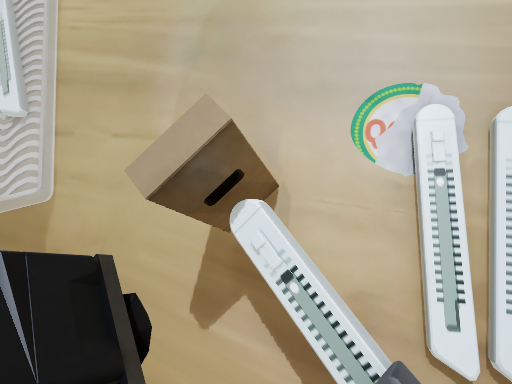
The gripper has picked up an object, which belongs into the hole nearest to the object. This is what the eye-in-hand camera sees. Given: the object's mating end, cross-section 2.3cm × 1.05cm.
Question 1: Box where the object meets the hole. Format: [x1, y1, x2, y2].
[170, 140, 400, 370]
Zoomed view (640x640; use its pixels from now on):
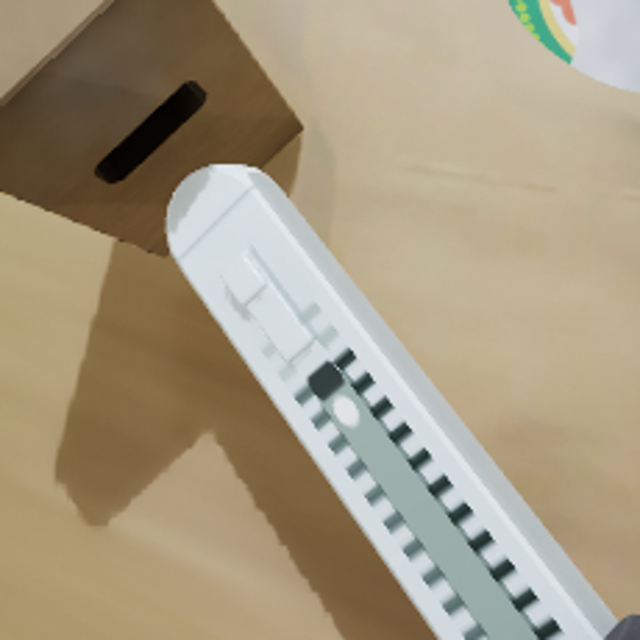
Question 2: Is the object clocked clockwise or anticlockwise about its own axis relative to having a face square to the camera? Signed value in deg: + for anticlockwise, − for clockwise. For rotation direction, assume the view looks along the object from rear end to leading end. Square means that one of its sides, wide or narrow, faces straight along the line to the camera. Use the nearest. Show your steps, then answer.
Across its leading end, its midline runs from (175,199) to (214,159)
Square to the camera, that would run from (170,197) to (218,162)
So it's rolled about 24° anticlockwise
Final answer: 24
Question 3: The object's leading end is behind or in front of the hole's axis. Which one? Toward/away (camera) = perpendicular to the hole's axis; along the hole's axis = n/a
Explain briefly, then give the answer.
Leading end at (194,179), hole at (152,133)
Gap along the axis ≈ 10.8 mm
Pushed straight in, it lands at (160,140)
Its miss has a component of 10.8 px away from the viewer
Scale that way ≈ 2.18 px/mm
Offset = 10.8 / 2.18 = 5.0 mm
Final answer: Behind
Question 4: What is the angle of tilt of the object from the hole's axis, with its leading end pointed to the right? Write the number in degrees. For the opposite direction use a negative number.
5
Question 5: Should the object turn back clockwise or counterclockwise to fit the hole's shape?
clockwise
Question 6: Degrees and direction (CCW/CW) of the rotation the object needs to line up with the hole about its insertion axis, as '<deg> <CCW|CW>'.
18 CW
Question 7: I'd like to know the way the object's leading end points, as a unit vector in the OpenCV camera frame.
[-0.57, -0.73, 0.37]
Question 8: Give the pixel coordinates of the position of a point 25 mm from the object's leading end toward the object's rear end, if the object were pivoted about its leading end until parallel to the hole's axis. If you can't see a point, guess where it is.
(280,277)
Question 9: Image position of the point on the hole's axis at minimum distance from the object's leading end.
(187,173)
